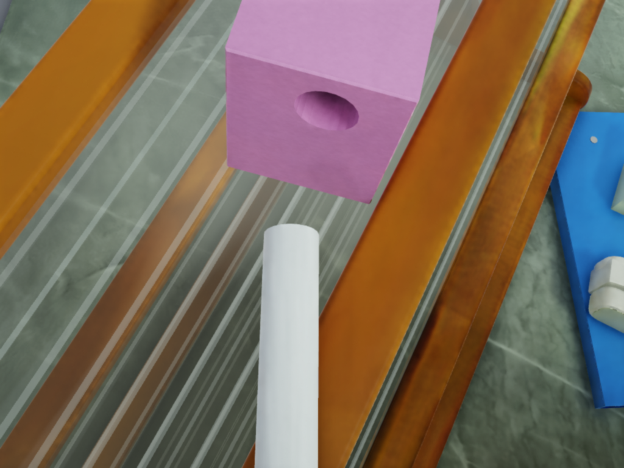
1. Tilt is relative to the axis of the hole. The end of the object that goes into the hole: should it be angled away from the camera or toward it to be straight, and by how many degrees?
Toward the camera, 2°
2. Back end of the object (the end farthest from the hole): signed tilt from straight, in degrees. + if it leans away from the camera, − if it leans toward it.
-2°
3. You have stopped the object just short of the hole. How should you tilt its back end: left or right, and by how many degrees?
Left, 13°
